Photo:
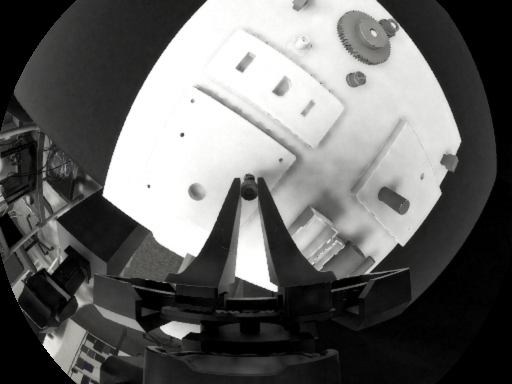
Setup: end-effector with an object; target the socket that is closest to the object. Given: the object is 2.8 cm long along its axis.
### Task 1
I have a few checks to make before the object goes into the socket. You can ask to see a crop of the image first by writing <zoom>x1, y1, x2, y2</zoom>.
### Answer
<zoom>200, 130, 300, 230</zoom>
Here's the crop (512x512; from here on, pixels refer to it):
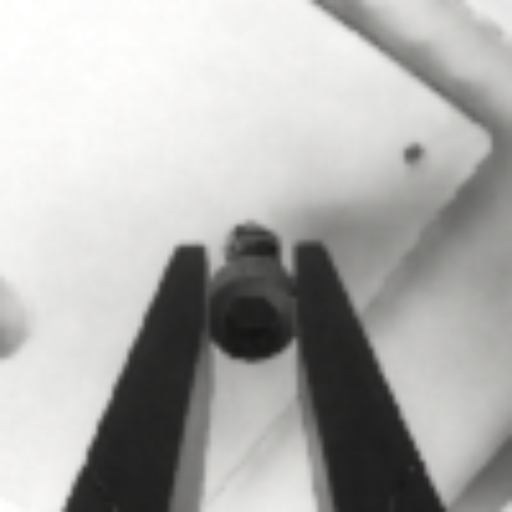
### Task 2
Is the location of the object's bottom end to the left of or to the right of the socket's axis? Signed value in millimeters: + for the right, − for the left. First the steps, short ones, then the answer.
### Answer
Leading end at [254, 248], socket at [250, 247]
Gap along the axis ≈ 8.1 mm
Pushed straight in, it lands at [254, 233]
Its miss has a component of 4.8 px to the right
Scale that way ≈ 5.9 px/mm
Offset = 4.8 / 5.9 = 0.8 mm
Answer: +0.8
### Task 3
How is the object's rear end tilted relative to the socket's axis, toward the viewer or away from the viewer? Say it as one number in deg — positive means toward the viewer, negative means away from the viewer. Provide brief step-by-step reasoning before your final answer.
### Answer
If it were straight, the object would be seen about 18° from end-on
It's seen about 20° from end-on
Its rear end leans 20 - 18 = 2° away from the viewer, so its leading end points toward the viewer
Answer: -2
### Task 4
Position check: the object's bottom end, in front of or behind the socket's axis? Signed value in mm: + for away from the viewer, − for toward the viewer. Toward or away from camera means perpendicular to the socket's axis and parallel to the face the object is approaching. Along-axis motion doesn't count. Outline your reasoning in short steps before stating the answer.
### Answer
Leading end at [254, 248], socket at [250, 247]
Gap along the axis ≈ 8.1 mm
Pushed straight in, it lands at [254, 233]
Its miss has a component of 14.2 px toward the viewer
Scale that way ≈ 5.62 px/mm
Offset = 14.2 / 5.62 = 2.5 mm
Answer: -2.5
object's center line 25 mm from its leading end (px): [252, 310]
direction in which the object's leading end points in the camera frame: [-0.02, -0.41, 0.91]
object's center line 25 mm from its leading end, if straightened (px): [257, 304]
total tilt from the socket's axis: 3 degrees
